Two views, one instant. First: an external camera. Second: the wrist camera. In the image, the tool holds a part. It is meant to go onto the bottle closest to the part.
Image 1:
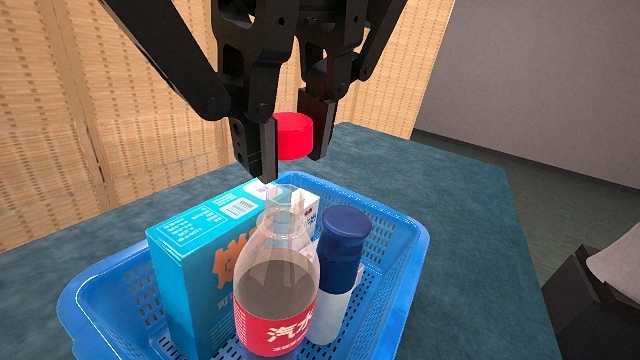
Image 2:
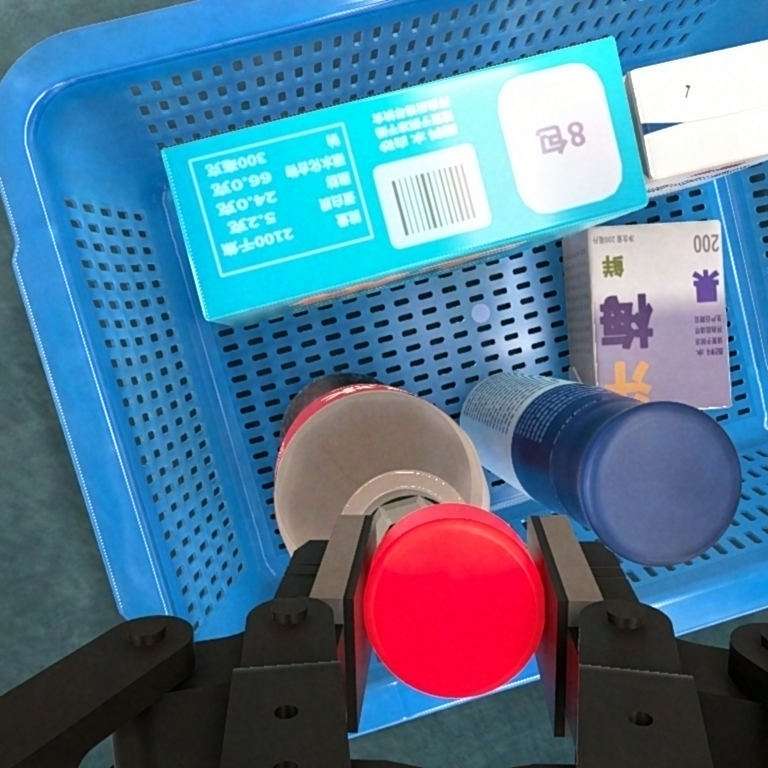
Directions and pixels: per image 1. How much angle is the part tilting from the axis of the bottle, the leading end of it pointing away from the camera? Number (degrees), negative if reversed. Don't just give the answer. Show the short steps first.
If it were straight, the part would be seen about 68° from end-on
It's seen about 63° from end-on
Its rear end leans 68 - 63 = 5° towards the camera, so its leading end points away from the camera
Answer: 5

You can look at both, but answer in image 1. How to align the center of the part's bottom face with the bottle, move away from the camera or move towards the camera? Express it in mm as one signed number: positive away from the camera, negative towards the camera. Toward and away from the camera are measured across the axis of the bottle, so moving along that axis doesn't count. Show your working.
Image 1: leading end at [286, 148], bottle at [285, 193]
Image 2: leading end at [451, 582], bottle at [420, 563]
Let g be the gap along the axis, d the offset away from image 1's camera, and s the offset to the right in image 1
s ≈ -1.6 mm
In image 1 it looks 25.0 mm out along the axis: 0.84 g + 0.54 d = 25.0
In image 2 it looks 2.9 mm across the axis (right is positive): 0.93 d + 0.36 s = 2.9
Solving: g = 27.4 mm, d = 3.7 mm
Answer: -3.7
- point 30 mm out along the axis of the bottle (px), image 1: [289, 147]
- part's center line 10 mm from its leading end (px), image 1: [285, 132]
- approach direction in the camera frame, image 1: [-0.15, 0.87, 0.47]
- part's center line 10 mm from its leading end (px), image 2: [453, 599]
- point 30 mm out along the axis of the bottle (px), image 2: [448, 609]
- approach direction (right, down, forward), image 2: [-0.12, -0.06, 0.99]
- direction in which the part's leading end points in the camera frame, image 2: [0.04, -0.04, 1.00]
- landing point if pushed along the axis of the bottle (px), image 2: [425, 544]
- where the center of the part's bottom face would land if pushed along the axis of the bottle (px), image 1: [283, 190]

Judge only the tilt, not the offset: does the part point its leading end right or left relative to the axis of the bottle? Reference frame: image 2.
right
